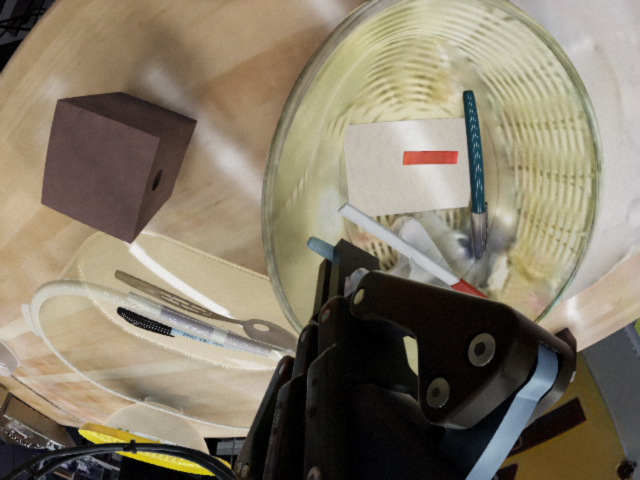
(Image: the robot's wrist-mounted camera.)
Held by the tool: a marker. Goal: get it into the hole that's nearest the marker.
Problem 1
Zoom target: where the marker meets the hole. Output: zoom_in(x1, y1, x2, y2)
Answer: zoom_in(130, 80, 400, 350)
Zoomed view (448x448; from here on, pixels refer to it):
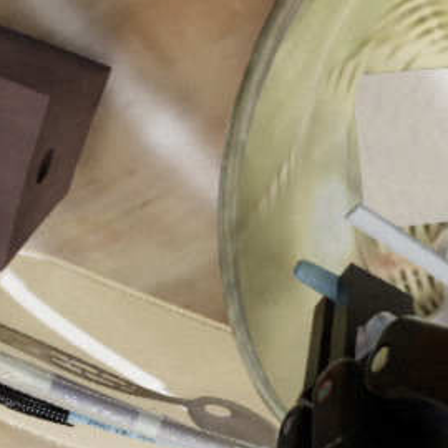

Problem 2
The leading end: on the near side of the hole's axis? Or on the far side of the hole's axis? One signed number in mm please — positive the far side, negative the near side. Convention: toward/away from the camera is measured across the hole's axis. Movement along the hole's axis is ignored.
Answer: -3.0

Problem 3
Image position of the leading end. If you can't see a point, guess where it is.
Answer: (295, 266)

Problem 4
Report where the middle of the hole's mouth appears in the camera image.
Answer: (45, 166)

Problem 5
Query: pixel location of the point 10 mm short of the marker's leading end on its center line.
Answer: (327, 283)

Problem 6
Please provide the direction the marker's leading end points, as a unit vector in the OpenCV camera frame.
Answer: [-0.86, -0.47, -0.20]

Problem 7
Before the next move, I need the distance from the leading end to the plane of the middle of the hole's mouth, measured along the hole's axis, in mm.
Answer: 72.8 mm

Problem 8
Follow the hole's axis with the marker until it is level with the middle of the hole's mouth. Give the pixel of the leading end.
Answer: (43, 165)

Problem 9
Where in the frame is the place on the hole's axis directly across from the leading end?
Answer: (293, 265)
